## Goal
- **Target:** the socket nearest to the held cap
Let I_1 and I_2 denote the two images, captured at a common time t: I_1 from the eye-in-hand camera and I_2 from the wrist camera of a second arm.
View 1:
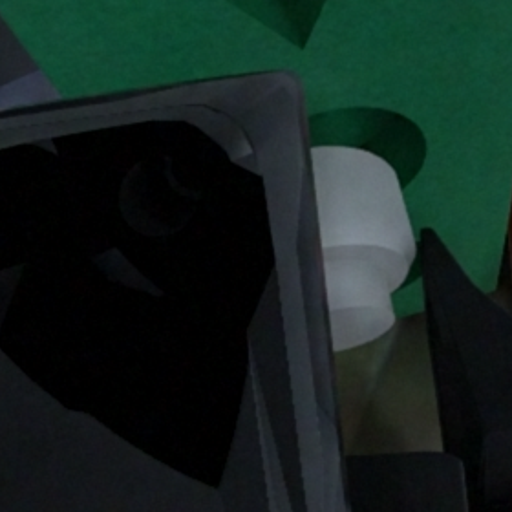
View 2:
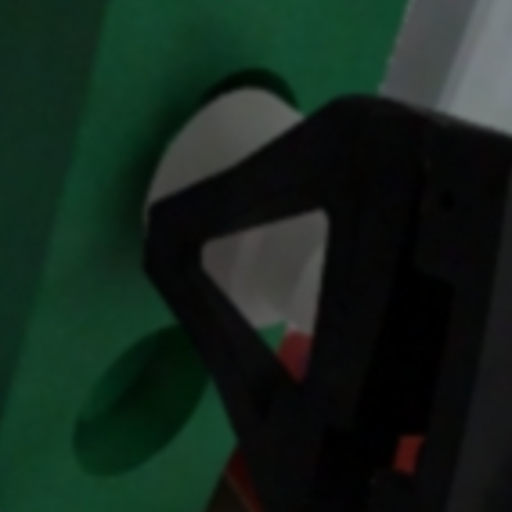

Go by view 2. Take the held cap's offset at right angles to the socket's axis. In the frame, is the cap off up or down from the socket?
down

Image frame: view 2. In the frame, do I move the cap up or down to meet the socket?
up

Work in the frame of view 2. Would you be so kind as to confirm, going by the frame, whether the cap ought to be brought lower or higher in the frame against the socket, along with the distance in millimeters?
Higher, 4.9 mm

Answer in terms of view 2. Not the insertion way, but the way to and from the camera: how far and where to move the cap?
7.7 mm farther from the camera

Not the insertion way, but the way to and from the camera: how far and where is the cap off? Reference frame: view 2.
7.7 mm too close to the camera
